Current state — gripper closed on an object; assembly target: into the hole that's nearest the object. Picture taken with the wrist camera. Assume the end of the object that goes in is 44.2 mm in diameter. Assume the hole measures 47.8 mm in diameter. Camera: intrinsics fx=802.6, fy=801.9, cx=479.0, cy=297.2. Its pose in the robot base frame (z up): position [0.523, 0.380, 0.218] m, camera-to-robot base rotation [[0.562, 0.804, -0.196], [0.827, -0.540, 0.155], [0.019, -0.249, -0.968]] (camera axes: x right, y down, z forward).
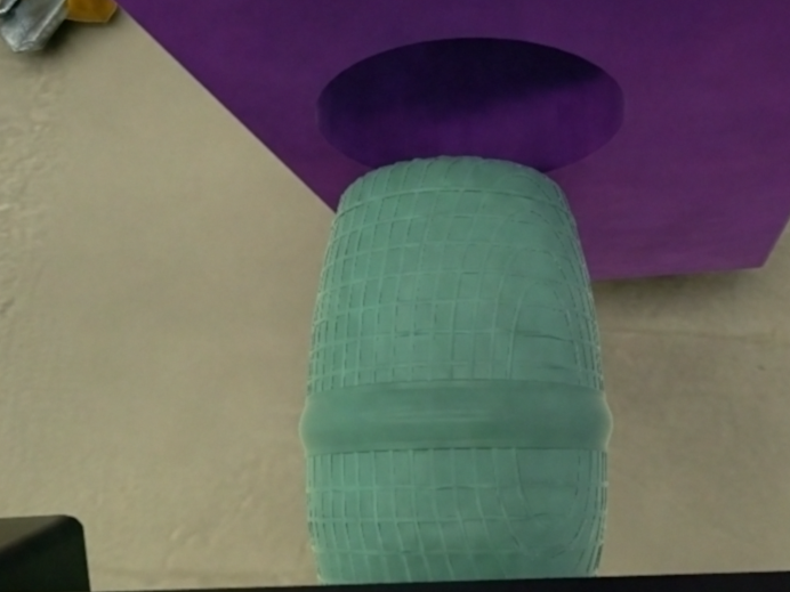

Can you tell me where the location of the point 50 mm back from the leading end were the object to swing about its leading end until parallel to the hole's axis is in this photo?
x=459, y=512
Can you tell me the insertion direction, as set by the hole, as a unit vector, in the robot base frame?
[-0.84, 0.54, 0.00]
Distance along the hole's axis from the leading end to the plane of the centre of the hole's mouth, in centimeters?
0.86 cm
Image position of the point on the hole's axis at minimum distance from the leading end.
x=472, y=174
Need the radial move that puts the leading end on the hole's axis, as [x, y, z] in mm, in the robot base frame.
[1.6, 2.5, 6.2]
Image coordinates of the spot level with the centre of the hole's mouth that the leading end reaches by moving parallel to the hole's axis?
x=452, y=141
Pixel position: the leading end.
x=453, y=190
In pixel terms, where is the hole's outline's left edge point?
x=317, y=126
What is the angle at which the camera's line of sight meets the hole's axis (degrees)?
63°
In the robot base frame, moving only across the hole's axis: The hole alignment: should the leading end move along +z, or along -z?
+z
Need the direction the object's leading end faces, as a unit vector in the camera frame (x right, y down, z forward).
[-0.02, -0.97, 0.24]
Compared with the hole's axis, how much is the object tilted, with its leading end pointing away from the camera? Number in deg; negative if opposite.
-1
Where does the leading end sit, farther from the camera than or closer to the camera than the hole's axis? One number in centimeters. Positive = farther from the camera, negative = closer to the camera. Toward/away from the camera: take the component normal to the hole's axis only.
0.62
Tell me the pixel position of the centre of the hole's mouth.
x=471, y=123
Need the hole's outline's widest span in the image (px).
311 px
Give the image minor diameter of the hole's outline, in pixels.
146 px
